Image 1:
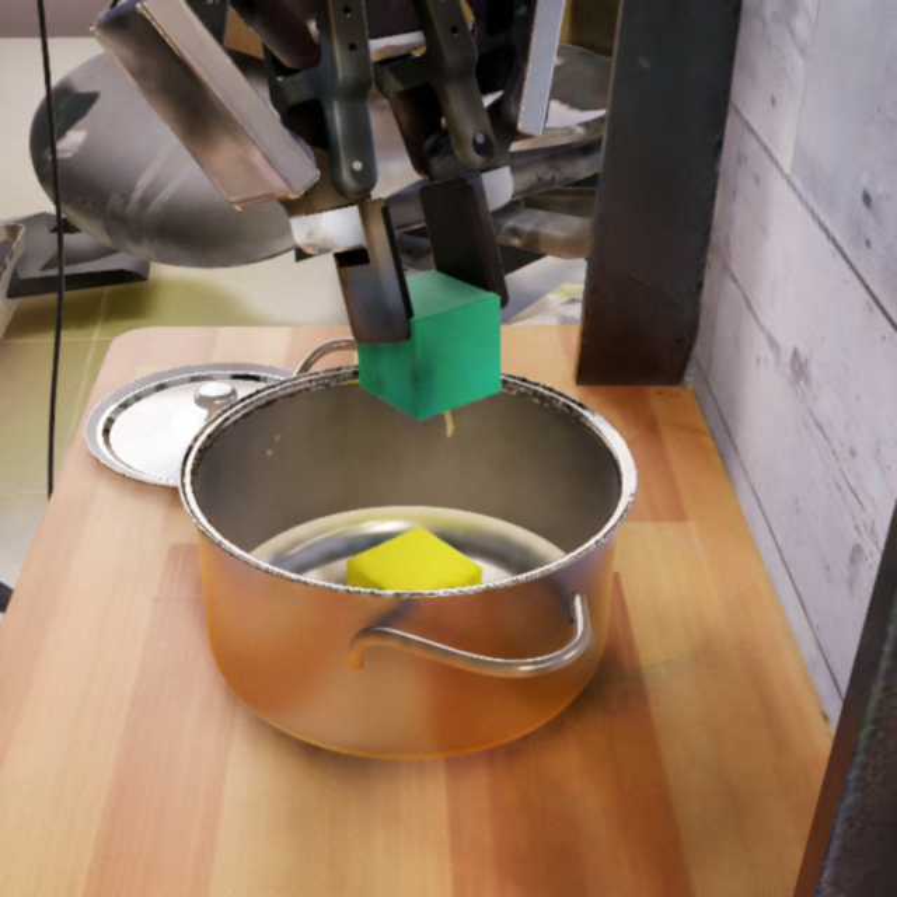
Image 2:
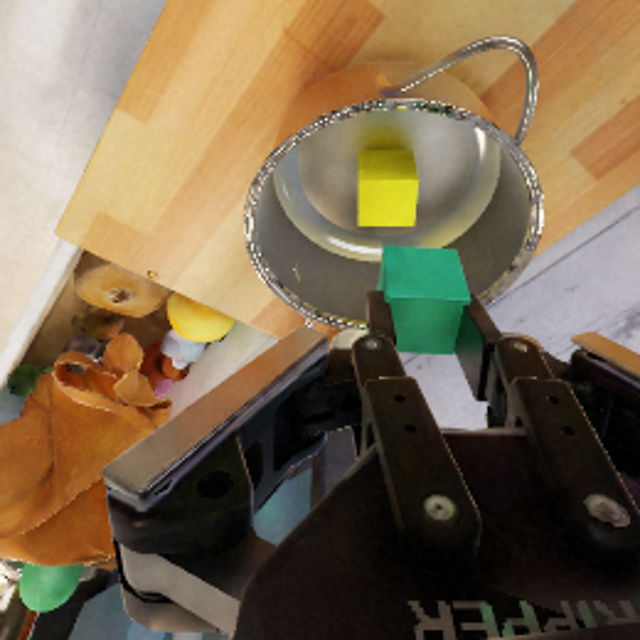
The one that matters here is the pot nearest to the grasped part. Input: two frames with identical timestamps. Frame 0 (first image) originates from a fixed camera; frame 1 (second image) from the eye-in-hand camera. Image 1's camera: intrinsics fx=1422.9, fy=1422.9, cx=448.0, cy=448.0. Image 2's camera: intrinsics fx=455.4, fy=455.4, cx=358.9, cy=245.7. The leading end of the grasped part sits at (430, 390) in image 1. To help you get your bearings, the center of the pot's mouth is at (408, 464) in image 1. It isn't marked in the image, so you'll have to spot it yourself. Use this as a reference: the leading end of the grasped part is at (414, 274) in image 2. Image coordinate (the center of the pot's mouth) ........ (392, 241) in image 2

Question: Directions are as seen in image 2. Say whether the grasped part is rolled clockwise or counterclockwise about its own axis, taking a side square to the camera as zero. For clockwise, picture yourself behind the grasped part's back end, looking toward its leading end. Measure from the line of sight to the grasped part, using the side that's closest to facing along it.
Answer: Clockwise
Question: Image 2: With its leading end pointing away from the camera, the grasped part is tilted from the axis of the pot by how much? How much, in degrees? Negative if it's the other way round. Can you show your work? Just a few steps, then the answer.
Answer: If it were straight, the grasped part would be seen about 45° from end-on
It's seen about 41° from end-on
Its back end leans 45 - 41 = 4° toward the camera, so its leading end points away from the camera
So: 4
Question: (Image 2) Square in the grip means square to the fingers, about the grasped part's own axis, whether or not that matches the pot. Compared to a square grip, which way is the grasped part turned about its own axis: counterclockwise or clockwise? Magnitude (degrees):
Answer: 2° clockwise
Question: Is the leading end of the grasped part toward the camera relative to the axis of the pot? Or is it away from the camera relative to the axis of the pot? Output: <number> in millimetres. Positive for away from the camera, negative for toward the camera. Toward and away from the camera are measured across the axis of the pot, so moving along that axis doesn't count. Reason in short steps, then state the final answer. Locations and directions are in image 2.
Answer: Image 2: leading end at (414, 274), pot at (392, 241)
Image 1: leading end at (430, 390), pot at (408, 464)
Let g be the gap along the axis, d the offset away from image 2's camera, and s the offset to the right in image 2
s ≈ 7.7 mm
In image 2 it looks 14.5 mm out along the axis: 0.64 g + 0.77 d - 0.02 s = 14.5
In image 1 it looks 21.0 mm out along the axis: 0.86 g - 0.33 d + 0.38 s = 21.0
Solving: g = 21.5 mm, d = 1.2 mm
So: 1.2
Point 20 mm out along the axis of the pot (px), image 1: (408, 403)
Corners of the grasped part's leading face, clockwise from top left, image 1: (358, 387), (440, 360), (503, 392), (419, 423)
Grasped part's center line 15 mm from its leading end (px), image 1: (428, 341)
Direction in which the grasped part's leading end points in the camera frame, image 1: [0.03, 0.89, 0.46]
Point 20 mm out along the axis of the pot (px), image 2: (395, 272)
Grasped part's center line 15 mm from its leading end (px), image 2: (418, 300)
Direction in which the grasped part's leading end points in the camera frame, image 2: [0.00, -0.60, 0.80]
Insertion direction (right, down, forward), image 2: [-0.01, -0.65, 0.76]
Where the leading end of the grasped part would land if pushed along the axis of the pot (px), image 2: (409, 240)
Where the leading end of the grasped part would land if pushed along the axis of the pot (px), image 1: (429, 456)
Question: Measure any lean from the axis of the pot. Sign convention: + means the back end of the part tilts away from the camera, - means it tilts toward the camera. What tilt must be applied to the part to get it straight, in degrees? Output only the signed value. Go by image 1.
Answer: -2
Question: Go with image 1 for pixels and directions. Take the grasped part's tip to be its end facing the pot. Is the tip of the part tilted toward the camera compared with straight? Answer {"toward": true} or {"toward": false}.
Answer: {"toward": true}
